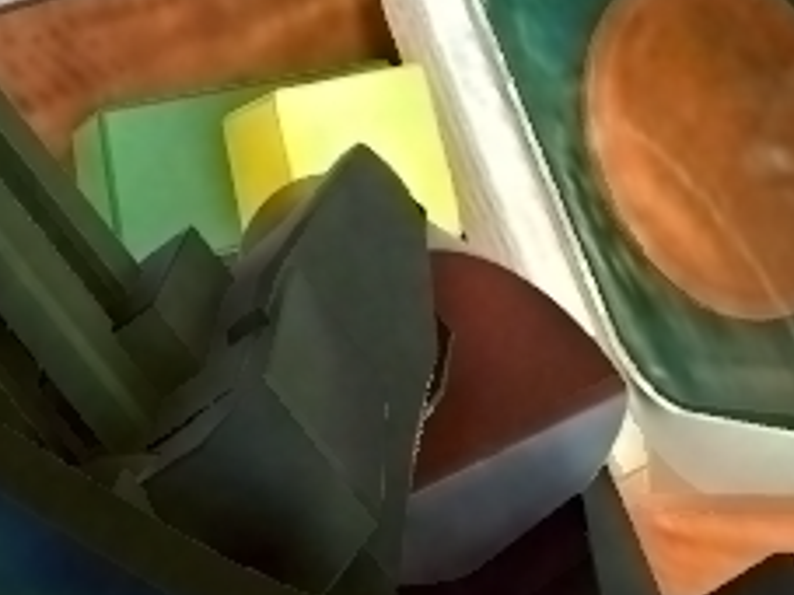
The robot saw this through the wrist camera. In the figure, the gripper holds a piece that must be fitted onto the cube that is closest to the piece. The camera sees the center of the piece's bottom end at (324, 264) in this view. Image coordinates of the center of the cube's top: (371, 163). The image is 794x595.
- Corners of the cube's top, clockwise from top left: (271, 89), (424, 59), (468, 235), (311, 281)
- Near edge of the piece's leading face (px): (236, 276)
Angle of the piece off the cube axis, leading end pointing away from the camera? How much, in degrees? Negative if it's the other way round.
14
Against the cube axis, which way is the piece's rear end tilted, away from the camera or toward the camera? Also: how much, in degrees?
14 degrees toward
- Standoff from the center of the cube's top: 5 mm
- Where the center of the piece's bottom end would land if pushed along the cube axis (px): (313, 265)
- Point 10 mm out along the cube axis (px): (397, 156)
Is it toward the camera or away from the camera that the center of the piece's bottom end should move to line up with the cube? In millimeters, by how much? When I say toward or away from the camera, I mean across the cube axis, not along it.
13 mm away
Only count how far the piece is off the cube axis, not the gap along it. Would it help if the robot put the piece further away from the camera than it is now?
Yes
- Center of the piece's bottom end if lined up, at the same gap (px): (383, 160)
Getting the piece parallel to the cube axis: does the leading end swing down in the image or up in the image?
Down
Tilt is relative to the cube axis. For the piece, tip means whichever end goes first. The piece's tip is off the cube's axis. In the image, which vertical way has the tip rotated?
Up
